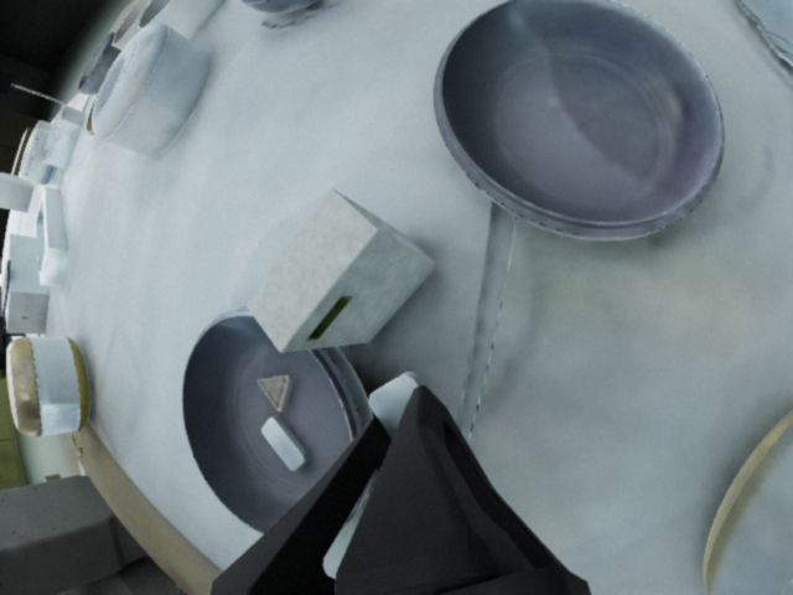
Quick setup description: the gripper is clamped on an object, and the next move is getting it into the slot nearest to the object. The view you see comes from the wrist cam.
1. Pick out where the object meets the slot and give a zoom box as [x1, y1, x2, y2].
[280, 270, 500, 490]
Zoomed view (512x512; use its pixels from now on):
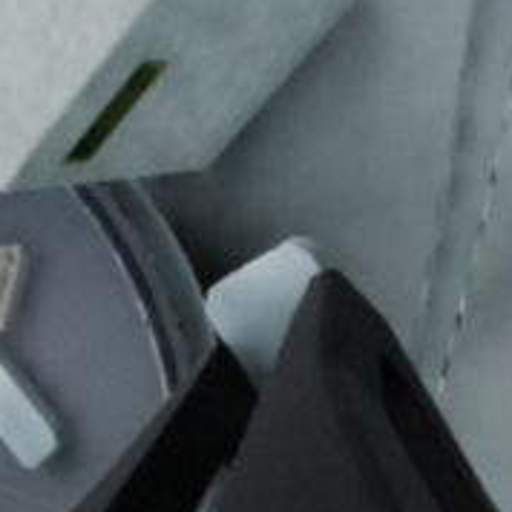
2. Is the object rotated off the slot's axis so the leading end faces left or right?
right
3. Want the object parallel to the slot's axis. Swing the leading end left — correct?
yes
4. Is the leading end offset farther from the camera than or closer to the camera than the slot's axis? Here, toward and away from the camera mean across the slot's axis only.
closer
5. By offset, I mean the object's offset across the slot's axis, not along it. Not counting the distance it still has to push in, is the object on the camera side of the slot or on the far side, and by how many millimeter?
On the camera side, 4.7 mm.
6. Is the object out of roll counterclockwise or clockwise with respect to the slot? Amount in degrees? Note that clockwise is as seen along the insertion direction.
counterclockwise, 1°
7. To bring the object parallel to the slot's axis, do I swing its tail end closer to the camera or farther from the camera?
closer
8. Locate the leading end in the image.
(251, 262)
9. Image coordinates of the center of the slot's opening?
(114, 113)
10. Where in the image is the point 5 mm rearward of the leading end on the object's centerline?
(270, 291)
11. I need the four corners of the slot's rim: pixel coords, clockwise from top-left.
(141, 64), (164, 67), (90, 158), (64, 159)
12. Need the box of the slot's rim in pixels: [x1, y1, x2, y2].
[64, 64, 164, 159]
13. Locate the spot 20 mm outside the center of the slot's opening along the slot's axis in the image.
(192, 203)
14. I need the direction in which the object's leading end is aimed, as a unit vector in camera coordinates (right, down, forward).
[-0.53, -0.83, 0.16]
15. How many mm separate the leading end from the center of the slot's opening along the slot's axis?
33.8 mm
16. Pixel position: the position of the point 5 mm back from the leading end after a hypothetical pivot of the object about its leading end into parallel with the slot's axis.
(275, 287)
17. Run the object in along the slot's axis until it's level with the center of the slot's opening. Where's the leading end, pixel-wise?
(109, 102)
